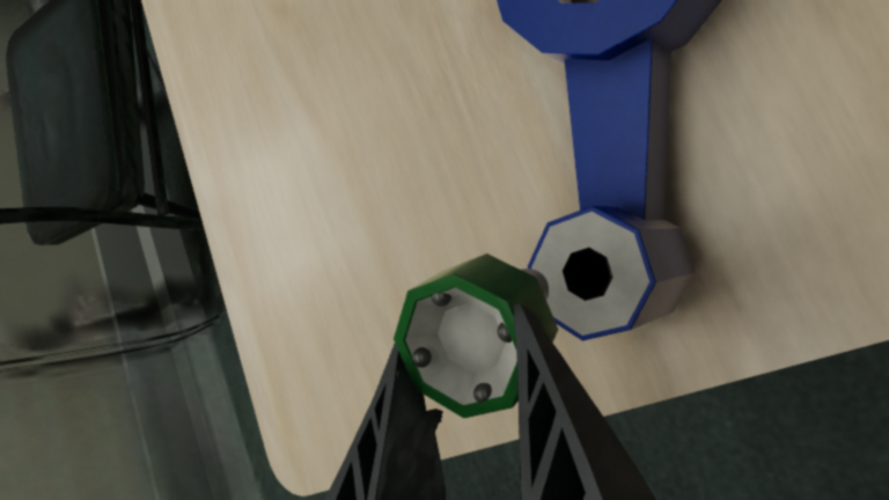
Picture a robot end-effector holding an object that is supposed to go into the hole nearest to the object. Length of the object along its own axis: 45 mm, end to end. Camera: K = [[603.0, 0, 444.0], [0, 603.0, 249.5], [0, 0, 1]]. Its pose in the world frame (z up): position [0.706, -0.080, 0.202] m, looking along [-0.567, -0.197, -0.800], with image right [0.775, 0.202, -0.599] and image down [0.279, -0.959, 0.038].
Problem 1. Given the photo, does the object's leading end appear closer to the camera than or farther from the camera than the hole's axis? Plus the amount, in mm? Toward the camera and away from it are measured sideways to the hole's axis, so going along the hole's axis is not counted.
9 mm farther

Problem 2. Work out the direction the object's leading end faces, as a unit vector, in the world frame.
[-0.19, 0.15, -0.97]

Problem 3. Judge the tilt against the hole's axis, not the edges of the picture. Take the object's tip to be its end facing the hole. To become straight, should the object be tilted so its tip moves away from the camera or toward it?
It should be tilted so its tip moves toward the camera.

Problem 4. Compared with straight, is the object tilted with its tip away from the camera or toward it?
It's tilted with its tip away from the camera.

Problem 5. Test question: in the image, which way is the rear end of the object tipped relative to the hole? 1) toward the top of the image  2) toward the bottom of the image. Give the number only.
2

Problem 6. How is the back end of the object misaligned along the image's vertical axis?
Tilted down

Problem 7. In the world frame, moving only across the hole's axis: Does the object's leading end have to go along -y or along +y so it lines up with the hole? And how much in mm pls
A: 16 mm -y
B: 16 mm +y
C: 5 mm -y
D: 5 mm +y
D
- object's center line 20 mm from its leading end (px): (504, 309)
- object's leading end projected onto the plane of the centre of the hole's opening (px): (559, 281)

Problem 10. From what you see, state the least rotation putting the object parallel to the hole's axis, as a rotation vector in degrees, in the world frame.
[-9, -11, 0]
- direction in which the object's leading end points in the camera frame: [0.46, -0.24, 0.85]
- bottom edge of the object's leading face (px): (537, 304)
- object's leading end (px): (531, 286)
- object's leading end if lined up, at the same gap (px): (560, 278)
